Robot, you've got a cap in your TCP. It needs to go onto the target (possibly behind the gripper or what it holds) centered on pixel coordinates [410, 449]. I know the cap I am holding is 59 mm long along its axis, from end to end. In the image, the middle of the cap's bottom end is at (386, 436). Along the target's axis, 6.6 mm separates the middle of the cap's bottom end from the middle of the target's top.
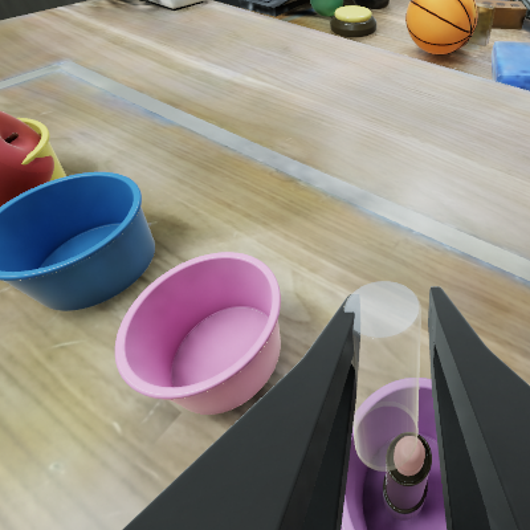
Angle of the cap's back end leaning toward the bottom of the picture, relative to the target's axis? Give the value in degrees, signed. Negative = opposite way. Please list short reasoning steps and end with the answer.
Lower end at (386, 436)
50 mm back along its center line: (385, 331)
If it were straight, that would be at (388, 373)
The difference has a component of 44.6 px toward the top of the picture
At about 4.1 px/mm, that's 44.6 / 4.1 = 10.9 mm
Its back end leans asin(10.9 / 50) = 13° that way, so its lower end points toward the bottom of the picture
So: -13
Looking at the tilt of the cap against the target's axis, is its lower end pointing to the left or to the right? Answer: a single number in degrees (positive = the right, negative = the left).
2
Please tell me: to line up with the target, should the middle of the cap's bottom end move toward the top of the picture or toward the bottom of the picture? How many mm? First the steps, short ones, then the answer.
Lower end at (386, 436), target at (410, 449)
Gap along the axis ≈ 6.6 mm
Pushed straight on, it lands at (386, 442)
Its miss has a component of 7.0 px toward the top of the picture
Scale that way ≈ 3.68 px/mm
Offset = 7.0 / 3.68 = 1.9 mm
So: down, 1.9 mm
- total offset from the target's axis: 8.3 mm
